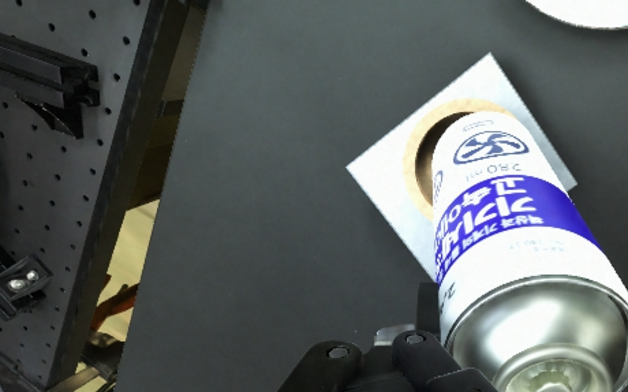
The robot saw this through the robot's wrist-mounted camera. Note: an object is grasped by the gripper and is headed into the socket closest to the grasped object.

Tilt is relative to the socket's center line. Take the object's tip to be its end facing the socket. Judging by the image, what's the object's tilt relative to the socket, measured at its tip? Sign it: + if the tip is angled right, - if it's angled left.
-2°

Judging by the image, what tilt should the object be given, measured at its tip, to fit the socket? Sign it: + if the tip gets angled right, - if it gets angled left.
2°

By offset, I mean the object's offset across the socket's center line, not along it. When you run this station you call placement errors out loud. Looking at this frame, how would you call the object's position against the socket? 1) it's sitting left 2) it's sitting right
2

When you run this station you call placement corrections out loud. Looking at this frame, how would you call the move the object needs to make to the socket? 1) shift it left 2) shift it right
1

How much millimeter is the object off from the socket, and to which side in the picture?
8.7 mm to the right

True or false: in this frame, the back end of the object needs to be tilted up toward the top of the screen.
True

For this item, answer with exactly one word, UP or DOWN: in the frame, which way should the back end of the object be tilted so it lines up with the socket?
UP

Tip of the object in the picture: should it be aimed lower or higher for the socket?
lower

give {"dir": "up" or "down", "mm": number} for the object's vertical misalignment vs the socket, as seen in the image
{"dir": "up", "mm": 3.4}

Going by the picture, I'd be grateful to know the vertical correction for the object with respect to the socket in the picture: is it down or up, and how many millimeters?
Down, 3.4 mm
